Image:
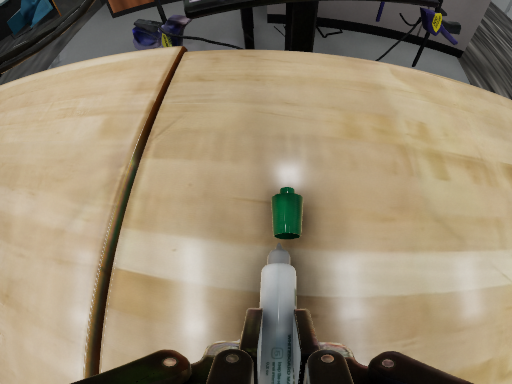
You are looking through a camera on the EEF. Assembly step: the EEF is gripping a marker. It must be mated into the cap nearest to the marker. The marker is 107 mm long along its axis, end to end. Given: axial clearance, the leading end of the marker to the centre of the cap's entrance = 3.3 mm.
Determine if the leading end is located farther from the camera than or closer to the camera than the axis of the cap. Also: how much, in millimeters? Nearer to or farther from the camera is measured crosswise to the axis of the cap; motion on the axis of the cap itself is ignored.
Farther, 2 mm
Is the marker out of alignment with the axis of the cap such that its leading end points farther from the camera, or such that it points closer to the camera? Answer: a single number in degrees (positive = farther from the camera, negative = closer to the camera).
15
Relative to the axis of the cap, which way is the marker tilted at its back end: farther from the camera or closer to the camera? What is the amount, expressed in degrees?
Closer, 15 degrees
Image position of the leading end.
x=279, y=243
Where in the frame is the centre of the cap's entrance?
x=287, y=236
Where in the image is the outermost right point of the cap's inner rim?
x=299, y=236
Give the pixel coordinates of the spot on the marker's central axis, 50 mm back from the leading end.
x=277, y=336
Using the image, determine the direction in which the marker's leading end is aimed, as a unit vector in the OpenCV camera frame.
[0.05, -0.78, 0.63]
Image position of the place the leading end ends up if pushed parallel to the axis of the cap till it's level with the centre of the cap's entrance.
x=279, y=237
